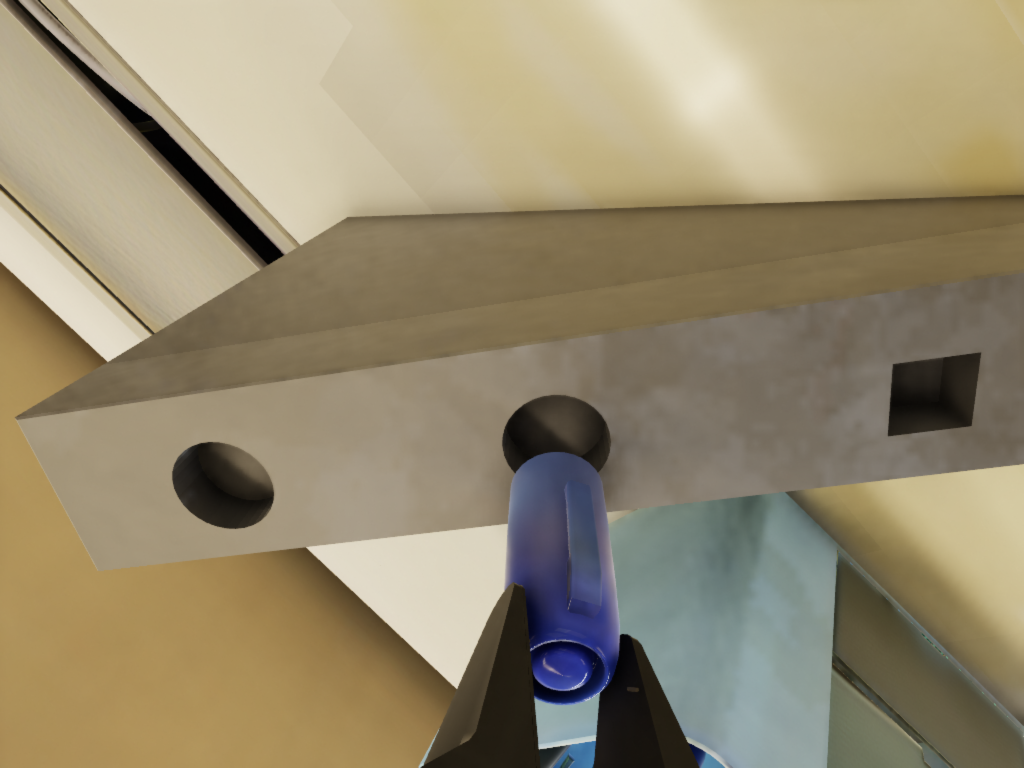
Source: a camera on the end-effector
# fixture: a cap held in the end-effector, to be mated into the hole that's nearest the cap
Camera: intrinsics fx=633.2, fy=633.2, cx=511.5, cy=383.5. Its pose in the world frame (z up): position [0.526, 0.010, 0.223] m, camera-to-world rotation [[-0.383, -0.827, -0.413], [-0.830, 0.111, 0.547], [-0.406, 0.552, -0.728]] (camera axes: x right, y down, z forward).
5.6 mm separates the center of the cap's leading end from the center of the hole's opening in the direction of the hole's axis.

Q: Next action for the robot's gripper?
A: Move the cap 7.2 mm nearer to the camera. Then slide it straight in.
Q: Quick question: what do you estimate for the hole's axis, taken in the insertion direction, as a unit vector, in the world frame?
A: [-0.06, 0.42, -0.91]
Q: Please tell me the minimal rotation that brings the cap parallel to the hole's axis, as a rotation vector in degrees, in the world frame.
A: [0, 0, 0]
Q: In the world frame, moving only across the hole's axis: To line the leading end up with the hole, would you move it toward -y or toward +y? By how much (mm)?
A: 2.2 mm -y
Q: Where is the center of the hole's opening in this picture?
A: (556, 444)
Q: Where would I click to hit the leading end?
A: (556, 490)
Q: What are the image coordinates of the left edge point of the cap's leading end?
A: (510, 491)
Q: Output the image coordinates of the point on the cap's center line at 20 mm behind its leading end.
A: (559, 556)
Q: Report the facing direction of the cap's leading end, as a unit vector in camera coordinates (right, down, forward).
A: [0.04, -0.41, 0.91]
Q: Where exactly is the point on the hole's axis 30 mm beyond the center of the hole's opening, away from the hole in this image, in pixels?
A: (559, 537)
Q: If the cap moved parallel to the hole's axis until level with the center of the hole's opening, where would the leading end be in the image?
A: (556, 474)
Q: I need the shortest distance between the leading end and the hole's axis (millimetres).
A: 7.2
